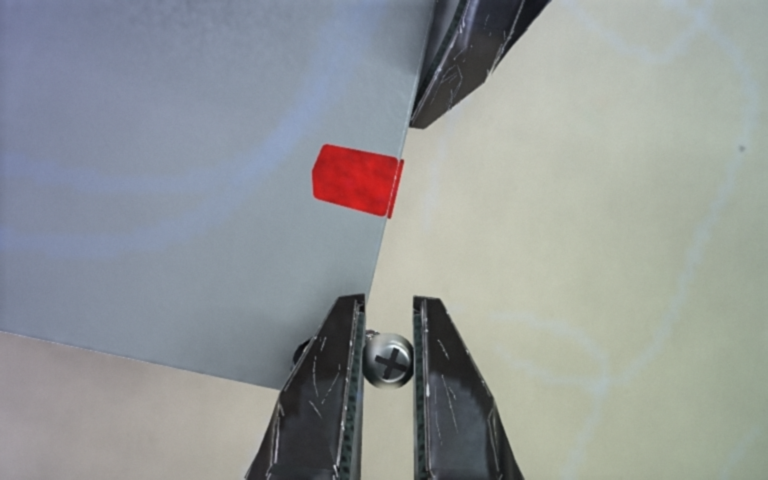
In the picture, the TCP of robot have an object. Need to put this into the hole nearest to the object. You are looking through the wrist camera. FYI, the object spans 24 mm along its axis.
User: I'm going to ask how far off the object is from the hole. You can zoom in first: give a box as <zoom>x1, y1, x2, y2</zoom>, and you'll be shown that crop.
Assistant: <zoom>220, 190, 500, 470</zoom>
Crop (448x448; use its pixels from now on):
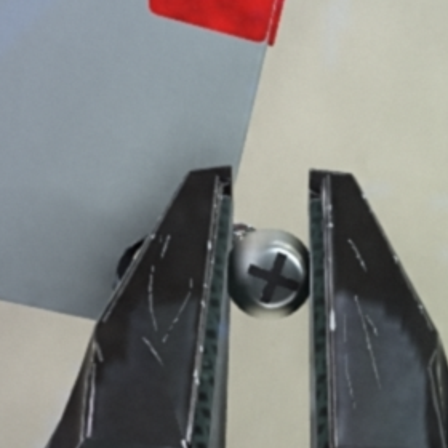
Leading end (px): (237,243)
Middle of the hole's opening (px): (157,279)
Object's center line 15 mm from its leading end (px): (258,263)
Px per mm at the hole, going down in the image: 10.4
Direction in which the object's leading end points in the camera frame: [-0.13, 0.01, 0.99]
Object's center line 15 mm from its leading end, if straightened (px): (257,264)
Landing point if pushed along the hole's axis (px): (236,241)
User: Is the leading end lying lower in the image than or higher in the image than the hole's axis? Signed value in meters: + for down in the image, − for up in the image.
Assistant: -0.004
